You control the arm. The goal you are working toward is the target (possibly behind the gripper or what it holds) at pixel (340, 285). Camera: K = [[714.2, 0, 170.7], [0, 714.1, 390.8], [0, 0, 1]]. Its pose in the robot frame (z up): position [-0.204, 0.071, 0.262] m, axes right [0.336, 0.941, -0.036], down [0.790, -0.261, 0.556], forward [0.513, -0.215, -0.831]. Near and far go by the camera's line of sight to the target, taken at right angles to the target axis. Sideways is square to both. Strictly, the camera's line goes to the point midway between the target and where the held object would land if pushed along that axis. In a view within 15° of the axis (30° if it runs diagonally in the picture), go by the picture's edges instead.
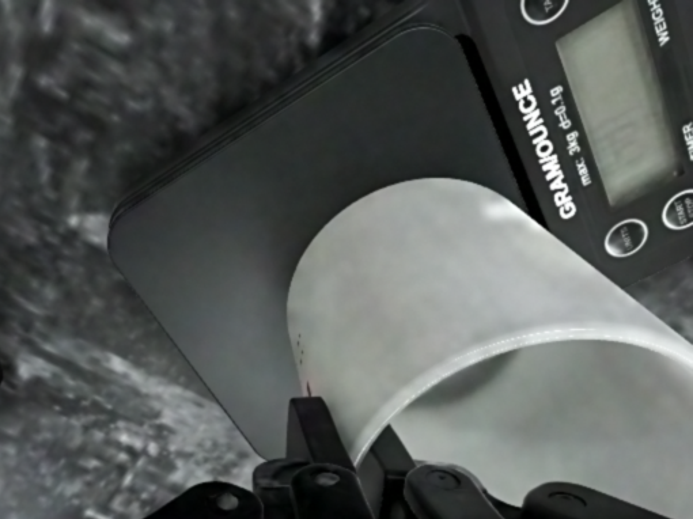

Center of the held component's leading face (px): (411, 301)
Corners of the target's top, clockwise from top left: (88, 233), (444, 0), (579, 334), (271, 476)
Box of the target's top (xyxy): [88, 0, 579, 476]
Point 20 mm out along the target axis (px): (350, 311)
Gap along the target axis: 25 mm
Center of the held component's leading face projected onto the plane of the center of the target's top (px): (393, 268)
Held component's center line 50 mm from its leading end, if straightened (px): (457, 387)
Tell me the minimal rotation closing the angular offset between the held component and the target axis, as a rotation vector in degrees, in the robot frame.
[1, 1, 0]
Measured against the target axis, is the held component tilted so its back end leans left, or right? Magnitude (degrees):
Right, 1°
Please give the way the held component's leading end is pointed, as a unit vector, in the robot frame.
[0.02, -0.02, -1.00]
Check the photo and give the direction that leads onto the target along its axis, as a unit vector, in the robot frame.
[0.00, 0.00, -1.00]
